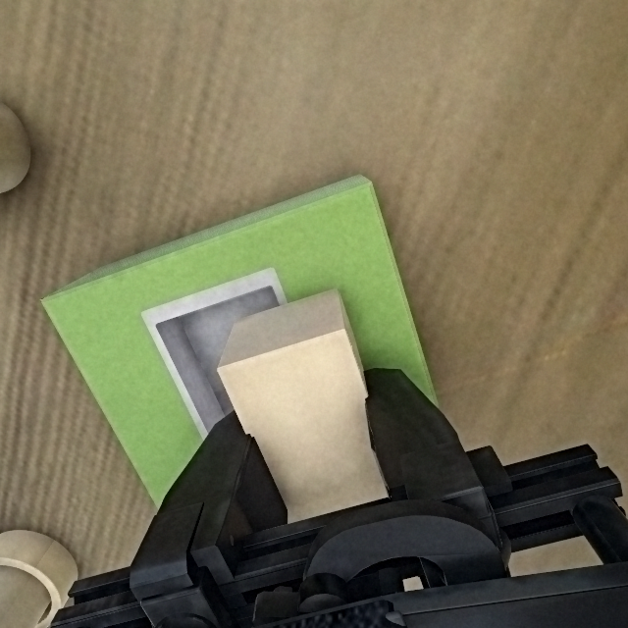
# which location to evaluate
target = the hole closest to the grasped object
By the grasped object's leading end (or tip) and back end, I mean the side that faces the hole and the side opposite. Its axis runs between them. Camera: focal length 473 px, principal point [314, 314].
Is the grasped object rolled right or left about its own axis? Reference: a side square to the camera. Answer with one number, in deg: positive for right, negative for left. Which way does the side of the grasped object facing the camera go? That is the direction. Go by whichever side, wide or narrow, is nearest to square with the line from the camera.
-16

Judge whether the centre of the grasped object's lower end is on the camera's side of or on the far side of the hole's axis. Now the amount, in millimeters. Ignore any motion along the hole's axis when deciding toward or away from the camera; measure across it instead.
camera's side, 5.8 mm

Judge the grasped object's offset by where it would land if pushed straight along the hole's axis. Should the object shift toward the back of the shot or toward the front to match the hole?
Toward the back

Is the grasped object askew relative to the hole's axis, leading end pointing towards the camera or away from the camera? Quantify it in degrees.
0°

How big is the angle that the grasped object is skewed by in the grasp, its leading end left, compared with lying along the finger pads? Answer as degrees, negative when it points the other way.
+1

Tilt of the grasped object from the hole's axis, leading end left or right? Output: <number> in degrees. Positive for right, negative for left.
-1

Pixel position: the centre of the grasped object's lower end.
[322, 400]

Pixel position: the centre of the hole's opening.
[257, 408]

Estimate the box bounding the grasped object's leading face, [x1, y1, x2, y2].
[234, 286, 399, 497]

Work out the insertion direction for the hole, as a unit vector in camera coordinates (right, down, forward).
[0.01, -0.33, 0.94]

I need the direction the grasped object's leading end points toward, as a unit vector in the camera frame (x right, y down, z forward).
[0.00, -0.34, 0.94]

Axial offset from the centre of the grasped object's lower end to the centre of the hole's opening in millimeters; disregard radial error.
1.3 mm

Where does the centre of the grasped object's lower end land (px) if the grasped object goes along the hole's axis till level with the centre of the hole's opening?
[322, 398]

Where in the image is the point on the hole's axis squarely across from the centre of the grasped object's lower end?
[257, 410]

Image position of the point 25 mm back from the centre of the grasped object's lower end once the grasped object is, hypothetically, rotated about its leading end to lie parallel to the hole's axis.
[322, 452]

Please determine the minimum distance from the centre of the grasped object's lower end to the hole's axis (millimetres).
19.3 mm
